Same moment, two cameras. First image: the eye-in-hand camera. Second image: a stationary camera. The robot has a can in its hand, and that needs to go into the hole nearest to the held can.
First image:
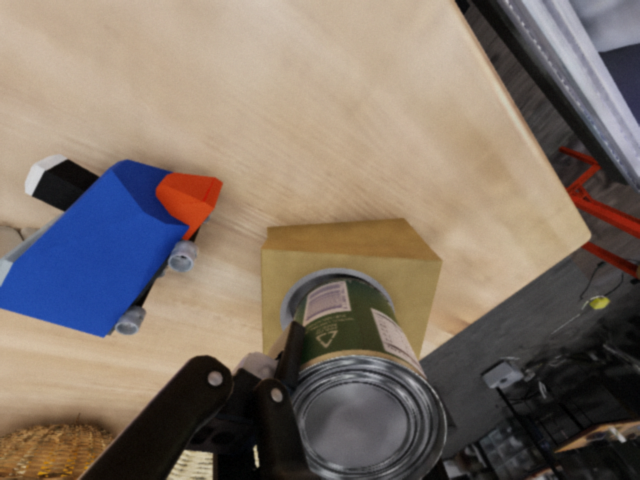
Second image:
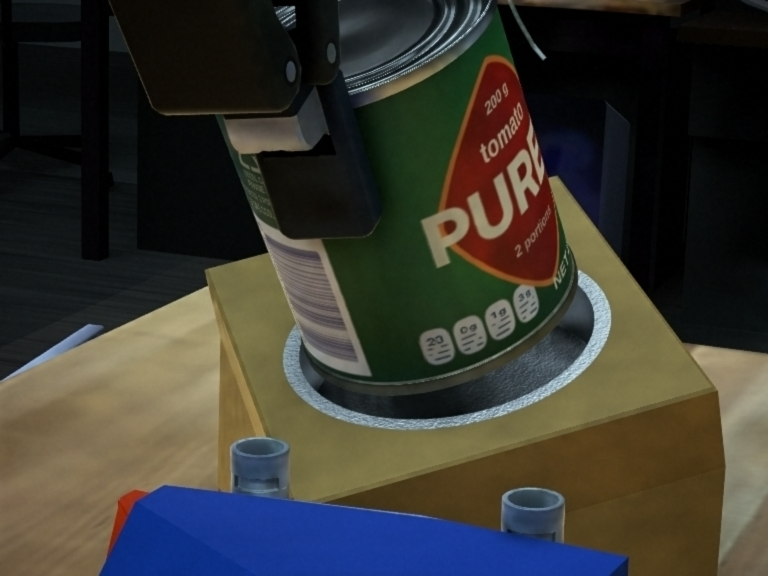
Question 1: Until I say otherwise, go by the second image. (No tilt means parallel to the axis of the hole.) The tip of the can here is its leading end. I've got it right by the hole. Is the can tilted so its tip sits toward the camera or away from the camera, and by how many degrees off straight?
Tip away from the camera, 2°
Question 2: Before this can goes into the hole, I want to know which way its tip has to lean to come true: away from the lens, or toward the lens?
Toward the lens
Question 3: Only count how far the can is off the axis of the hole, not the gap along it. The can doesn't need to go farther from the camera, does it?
No, it doesn't.
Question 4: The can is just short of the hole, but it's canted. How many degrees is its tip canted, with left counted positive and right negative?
-7°
